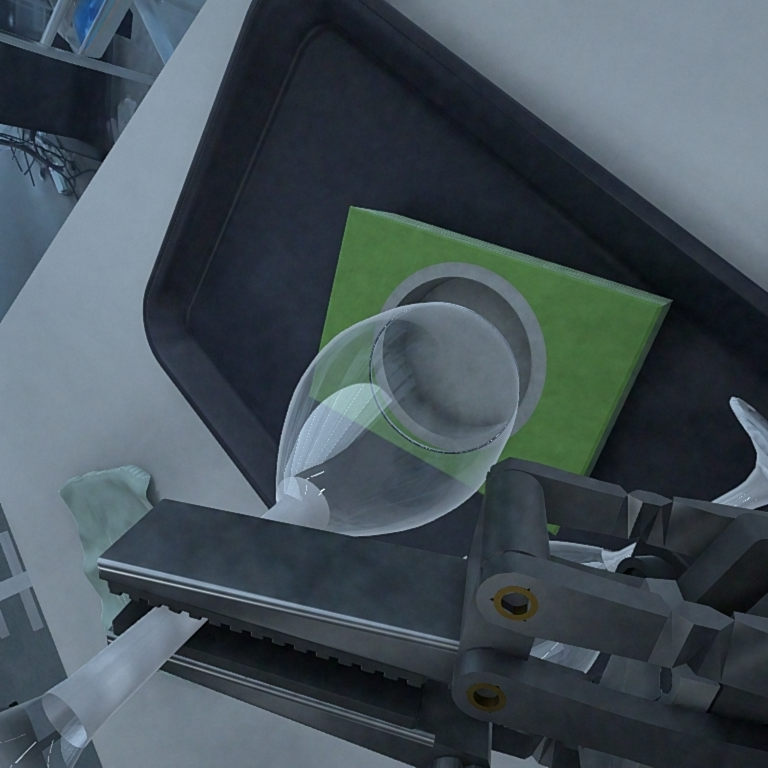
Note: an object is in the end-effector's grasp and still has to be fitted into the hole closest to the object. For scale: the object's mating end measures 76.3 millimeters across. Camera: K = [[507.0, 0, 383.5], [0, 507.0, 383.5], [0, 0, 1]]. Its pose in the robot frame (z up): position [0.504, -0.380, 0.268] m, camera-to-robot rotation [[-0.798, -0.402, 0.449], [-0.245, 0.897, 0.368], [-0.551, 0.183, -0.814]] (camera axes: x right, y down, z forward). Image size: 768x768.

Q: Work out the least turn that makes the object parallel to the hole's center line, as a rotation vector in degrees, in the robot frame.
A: [4, 9, 0]

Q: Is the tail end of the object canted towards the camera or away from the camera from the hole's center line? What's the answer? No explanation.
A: Towards

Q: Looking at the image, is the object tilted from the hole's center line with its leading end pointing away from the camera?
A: Yes

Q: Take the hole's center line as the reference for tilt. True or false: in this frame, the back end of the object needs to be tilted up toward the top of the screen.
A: True

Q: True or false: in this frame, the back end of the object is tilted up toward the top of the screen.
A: False

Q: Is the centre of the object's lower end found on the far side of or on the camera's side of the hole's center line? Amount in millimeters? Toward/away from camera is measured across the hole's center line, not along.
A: 2.5 mm to the camera's side

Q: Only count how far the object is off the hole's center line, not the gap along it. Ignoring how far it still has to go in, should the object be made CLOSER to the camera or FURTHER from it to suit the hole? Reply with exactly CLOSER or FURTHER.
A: FURTHER

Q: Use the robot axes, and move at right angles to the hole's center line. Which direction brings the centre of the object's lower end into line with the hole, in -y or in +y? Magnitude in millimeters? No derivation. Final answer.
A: 4.1 mm -y

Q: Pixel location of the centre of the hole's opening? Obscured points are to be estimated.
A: x=450, y=359

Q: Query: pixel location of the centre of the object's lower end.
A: x=440, y=380

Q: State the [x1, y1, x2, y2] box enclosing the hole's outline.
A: [382, 276, 531, 438]

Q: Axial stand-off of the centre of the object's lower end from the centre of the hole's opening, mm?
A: 20.8 mm

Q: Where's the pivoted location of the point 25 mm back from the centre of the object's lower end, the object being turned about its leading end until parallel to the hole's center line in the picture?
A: x=412, y=391

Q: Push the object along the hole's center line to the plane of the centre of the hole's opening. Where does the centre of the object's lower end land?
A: x=460, y=373

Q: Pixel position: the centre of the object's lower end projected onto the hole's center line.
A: x=430, y=366
